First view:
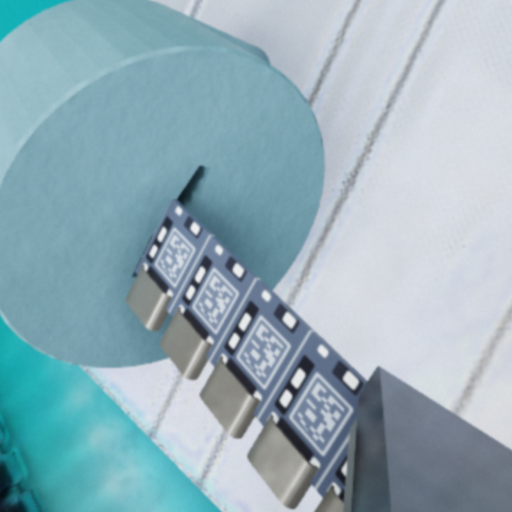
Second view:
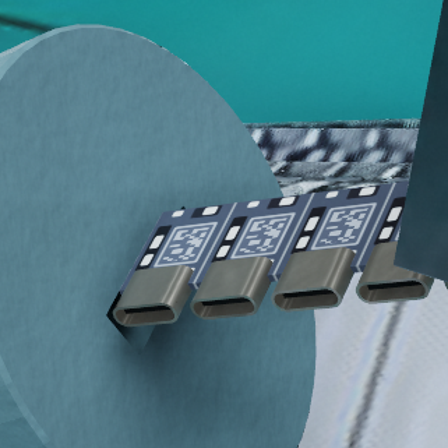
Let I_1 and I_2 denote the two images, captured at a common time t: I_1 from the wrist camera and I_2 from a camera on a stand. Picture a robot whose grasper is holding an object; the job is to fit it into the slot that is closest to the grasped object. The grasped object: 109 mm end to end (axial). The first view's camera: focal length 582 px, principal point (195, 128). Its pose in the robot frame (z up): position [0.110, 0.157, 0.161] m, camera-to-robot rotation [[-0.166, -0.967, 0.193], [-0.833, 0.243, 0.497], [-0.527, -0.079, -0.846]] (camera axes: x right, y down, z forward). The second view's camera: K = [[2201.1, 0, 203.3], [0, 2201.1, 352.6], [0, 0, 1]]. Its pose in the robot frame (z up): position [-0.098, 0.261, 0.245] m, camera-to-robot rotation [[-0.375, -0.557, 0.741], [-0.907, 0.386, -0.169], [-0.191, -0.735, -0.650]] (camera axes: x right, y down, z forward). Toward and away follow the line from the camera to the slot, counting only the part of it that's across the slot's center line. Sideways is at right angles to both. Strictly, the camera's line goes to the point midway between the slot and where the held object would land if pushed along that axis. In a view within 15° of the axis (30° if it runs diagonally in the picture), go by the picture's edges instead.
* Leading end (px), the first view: (149, 246)
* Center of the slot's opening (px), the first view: (175, 224)
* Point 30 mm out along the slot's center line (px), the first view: (264, 340)
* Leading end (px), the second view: (135, 265)
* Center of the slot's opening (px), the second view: (156, 272)
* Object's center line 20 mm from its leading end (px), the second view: (277, 248)
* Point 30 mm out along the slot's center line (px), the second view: (345, 206)
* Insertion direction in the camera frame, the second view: [-0.75, 0.23, 0.62]
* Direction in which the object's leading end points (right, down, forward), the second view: [-0.85, 0.08, 0.51]
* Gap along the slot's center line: 0.19 cm
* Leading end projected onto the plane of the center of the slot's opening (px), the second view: (124, 269)
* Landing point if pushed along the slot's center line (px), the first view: (145, 240)
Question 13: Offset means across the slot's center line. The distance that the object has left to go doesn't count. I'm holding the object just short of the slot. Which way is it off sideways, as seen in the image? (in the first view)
Left.
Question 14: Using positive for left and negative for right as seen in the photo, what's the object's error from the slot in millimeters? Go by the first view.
+5.9 mm
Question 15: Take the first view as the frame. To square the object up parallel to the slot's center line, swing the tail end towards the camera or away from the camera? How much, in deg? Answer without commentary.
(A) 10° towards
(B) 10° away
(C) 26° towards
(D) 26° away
A
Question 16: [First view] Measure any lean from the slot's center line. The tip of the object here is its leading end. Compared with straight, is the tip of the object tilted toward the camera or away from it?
The tip is tilted 10° toward the camera.
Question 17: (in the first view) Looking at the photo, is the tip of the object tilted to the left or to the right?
To the left.
